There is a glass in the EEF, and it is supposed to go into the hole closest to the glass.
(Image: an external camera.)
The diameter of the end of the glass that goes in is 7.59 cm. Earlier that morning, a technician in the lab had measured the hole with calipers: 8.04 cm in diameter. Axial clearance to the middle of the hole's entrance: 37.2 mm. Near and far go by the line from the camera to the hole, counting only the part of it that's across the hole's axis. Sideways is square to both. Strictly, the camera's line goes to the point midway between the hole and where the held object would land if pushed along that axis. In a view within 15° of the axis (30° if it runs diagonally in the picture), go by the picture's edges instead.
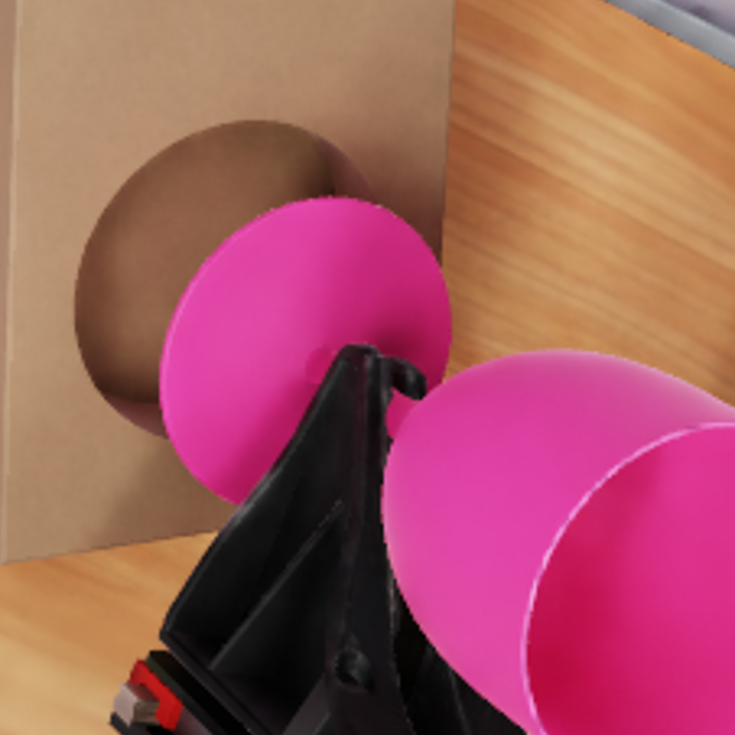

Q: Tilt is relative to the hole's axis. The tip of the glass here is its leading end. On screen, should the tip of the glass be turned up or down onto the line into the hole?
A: up
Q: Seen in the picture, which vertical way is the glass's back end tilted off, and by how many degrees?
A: Up, 3°
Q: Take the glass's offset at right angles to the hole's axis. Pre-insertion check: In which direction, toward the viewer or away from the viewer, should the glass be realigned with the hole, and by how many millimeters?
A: Toward the viewer, 3.3 mm
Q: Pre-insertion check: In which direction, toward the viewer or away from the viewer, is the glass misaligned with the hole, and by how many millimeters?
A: Away from the viewer, 3.3 mm
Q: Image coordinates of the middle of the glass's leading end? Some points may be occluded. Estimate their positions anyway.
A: [304, 353]
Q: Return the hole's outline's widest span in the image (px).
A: 344
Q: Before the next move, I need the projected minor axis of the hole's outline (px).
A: 286
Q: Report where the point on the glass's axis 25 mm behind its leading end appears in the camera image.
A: [358, 388]
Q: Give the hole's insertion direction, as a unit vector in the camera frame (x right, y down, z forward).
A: [-0.49, -0.35, 0.80]
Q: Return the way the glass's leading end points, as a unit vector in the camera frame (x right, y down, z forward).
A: [-0.53, -0.31, 0.79]
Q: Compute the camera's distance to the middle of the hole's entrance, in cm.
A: 133.4 cm
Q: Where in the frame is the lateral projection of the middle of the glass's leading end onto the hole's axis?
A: [301, 339]
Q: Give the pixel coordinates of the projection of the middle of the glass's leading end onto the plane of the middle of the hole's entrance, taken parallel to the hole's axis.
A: [234, 297]
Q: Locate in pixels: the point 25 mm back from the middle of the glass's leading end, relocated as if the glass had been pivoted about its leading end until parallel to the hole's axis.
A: [353, 393]
